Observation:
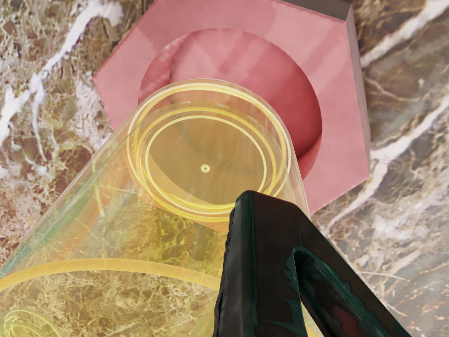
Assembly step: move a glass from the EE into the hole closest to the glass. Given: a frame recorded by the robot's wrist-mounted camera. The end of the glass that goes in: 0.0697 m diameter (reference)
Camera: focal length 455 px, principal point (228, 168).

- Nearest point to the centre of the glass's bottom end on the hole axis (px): (215, 138)
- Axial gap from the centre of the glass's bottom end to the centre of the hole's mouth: 12 mm
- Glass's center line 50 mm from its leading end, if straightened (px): (153, 227)

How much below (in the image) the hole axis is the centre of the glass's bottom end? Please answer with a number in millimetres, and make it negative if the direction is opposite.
6

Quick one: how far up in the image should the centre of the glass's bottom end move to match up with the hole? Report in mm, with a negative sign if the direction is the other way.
6
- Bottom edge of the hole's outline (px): (225, 206)

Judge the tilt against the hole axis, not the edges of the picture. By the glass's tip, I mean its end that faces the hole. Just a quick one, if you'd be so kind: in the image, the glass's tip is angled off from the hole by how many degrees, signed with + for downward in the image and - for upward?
-9°

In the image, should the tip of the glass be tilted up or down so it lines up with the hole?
down
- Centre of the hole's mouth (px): (225, 126)
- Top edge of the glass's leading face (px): (205, 76)
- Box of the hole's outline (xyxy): [137, 28, 321, 207]
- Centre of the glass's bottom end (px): (209, 152)
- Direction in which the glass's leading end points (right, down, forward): [0.10, -0.60, 0.80]
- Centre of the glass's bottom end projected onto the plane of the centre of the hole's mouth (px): (218, 139)
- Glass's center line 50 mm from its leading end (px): (185, 252)
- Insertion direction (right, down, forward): [0.27, -0.45, 0.85]
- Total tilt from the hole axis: 13°
